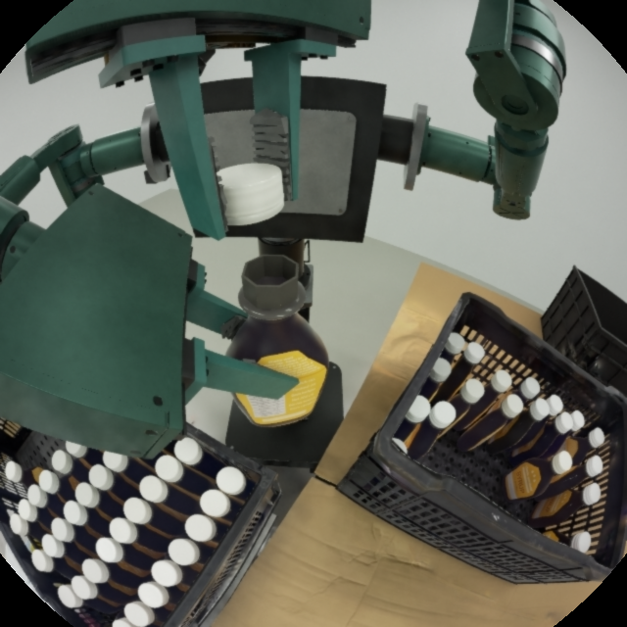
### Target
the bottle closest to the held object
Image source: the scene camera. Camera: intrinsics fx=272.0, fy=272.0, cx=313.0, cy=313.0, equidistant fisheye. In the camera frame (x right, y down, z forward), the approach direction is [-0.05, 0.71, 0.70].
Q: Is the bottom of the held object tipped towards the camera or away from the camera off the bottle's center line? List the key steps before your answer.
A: Bottom at x=246, y=208
10 mm back along its center line: x=244, y=189
If it were straight, that would be at x=245, y=189
The difference has a component of 0.2 px towards the camera
At about 0.64 px/mm, that's 0.2 / 0.64 = 0.3 mm
Its rear end leans asin(0.3 / 10) = 2° that way, so its bottom points away from the camera
Final answer: away
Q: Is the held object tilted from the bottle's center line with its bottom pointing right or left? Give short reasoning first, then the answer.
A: Bottom at x=246, y=208
10 mm back along its center line: x=244, y=189
If it were straight, that would be at x=245, y=189
The difference has a component of 1.2 px left
At about 2.08 px/mm, that's 1.2 / 2.08 = 0.6 mm
Its rear end leans asin(0.6 / 10) = 3° that way, so its bottom points right
Final answer: right
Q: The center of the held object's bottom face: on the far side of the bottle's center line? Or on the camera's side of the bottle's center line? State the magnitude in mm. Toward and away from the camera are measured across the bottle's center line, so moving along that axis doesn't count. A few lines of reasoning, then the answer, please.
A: Bottom at x=246, y=208, bottle at x=270, y=269
Gap along the axis ≈ 31.1 mm
Pushed straight on, it lands at x=251, y=259
Its miss has a component of 11.2 px away from the camera
Scale that way ≈ 1.03 px/mm
Offset = 11.2 / 1.03 = 10.9 mm
Final answer: far side, 10.9 mm
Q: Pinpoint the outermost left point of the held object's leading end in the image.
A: x=210, y=214
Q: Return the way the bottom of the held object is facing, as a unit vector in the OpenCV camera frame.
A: [0.00, 0.68, 0.73]
